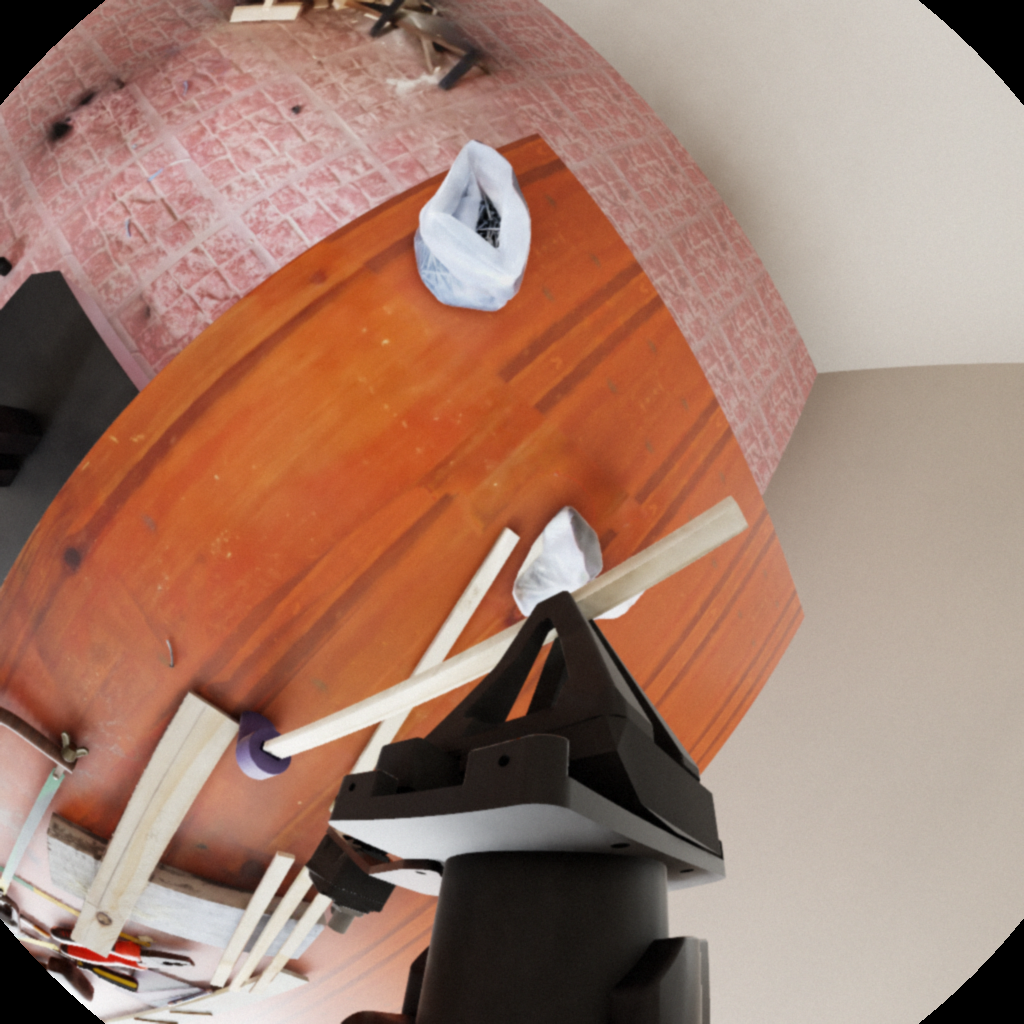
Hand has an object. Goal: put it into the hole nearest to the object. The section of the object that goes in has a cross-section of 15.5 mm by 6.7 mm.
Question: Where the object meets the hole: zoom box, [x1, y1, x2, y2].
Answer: [240, 700, 340, 800]
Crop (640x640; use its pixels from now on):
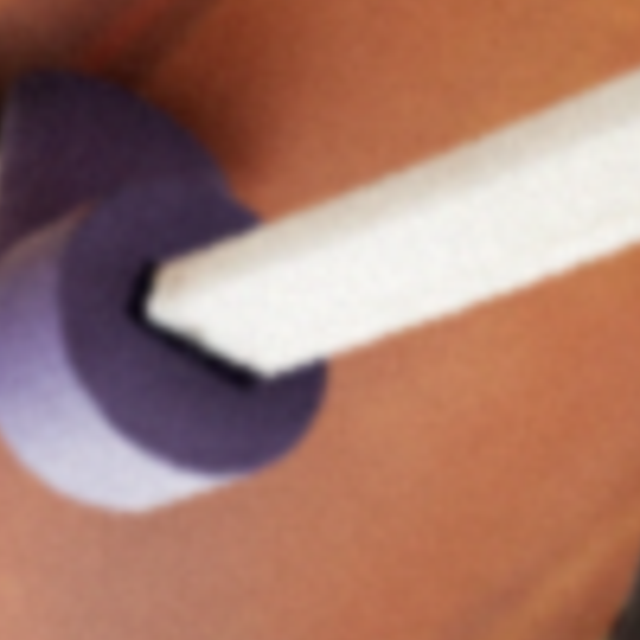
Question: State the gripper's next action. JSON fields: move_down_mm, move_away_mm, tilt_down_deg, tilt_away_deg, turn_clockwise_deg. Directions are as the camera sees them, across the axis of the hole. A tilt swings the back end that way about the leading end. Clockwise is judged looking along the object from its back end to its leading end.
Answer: {"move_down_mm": -0.3, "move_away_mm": 0.4, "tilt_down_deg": -1, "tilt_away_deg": 0, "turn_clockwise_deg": 7}
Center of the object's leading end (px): (211, 322)
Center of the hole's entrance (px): (196, 326)
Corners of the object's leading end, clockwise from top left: (157, 265), (278, 327), (265, 378), (143, 317)
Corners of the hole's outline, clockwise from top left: (145, 256), (270, 337), (248, 396), (120, 315)
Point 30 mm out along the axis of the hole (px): (323, 269)
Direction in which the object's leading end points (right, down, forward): [-0.79, 0.52, 0.31]
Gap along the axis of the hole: 4.1 mm
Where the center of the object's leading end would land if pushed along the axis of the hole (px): (195, 329)
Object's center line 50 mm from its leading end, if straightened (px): (439, 220)
